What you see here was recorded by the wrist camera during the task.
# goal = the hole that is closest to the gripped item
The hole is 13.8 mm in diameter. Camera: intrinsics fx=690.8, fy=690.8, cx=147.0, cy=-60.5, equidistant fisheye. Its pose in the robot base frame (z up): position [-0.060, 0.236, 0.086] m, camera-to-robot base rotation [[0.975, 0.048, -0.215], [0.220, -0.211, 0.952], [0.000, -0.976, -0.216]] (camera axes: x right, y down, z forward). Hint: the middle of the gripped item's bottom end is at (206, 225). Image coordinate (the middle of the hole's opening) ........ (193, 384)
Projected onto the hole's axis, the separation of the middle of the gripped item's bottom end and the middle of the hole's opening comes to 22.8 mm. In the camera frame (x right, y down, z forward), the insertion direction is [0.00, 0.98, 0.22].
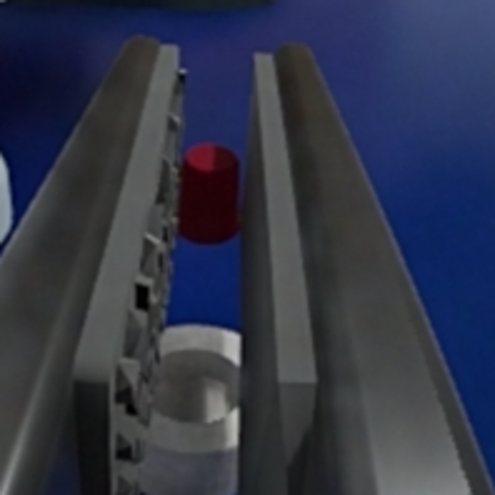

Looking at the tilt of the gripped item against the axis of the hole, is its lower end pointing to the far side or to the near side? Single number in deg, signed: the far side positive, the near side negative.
2

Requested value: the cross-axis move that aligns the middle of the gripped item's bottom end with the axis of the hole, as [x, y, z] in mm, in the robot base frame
[0.3, -6.4, 0.0]

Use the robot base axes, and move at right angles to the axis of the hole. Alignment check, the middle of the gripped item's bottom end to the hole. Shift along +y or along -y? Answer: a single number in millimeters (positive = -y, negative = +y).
6.4

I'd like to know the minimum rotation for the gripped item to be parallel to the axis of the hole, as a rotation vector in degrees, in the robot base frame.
[-1, -1, 0]

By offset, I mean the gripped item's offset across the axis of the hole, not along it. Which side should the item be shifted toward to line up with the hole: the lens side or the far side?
the lens side

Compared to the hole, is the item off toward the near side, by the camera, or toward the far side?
Toward the far side, 6.4 mm.

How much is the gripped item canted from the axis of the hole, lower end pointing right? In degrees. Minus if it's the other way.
-1

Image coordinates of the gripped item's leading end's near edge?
(205, 246)

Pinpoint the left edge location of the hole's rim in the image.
(141, 381)

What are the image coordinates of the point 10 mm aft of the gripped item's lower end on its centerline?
(211, 157)

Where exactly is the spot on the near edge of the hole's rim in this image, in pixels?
(191, 423)

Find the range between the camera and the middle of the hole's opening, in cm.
9.7 cm

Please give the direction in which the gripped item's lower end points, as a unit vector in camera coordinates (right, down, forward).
[-0.02, 0.97, 0.24]

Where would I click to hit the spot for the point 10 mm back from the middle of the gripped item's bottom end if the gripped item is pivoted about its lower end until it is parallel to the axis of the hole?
(210, 156)

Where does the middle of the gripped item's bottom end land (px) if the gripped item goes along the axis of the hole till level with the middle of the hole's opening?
(199, 351)
